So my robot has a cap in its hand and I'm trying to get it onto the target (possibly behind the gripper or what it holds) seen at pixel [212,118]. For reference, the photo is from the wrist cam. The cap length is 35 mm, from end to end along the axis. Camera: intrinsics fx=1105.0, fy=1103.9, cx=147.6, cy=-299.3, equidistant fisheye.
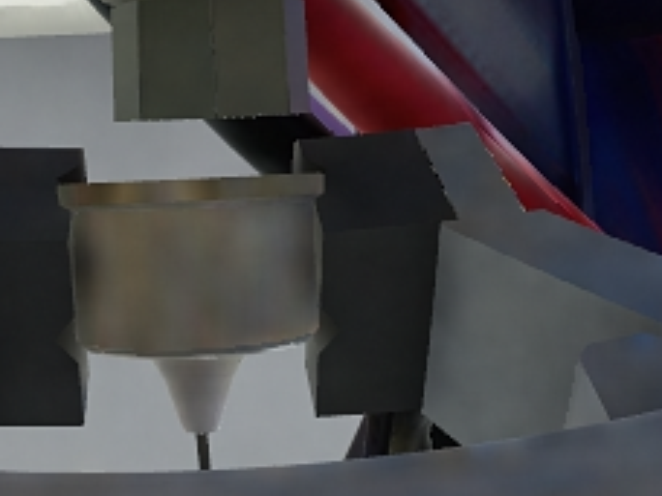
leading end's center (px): (190,182)
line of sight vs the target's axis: 90°
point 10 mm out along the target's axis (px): (218,256)
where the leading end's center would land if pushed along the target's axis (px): (187,119)
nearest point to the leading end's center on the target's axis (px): (215,184)
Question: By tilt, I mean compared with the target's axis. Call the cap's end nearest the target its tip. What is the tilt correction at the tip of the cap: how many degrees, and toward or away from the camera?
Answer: 4° toward the camera
